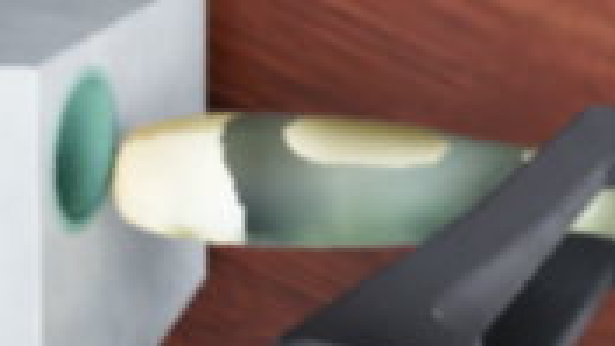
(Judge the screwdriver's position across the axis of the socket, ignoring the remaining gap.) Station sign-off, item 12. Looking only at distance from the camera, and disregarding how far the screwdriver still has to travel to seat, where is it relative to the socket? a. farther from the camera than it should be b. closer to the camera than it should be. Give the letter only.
a

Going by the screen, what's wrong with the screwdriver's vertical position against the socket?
It's low

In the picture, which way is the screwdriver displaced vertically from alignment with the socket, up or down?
Down
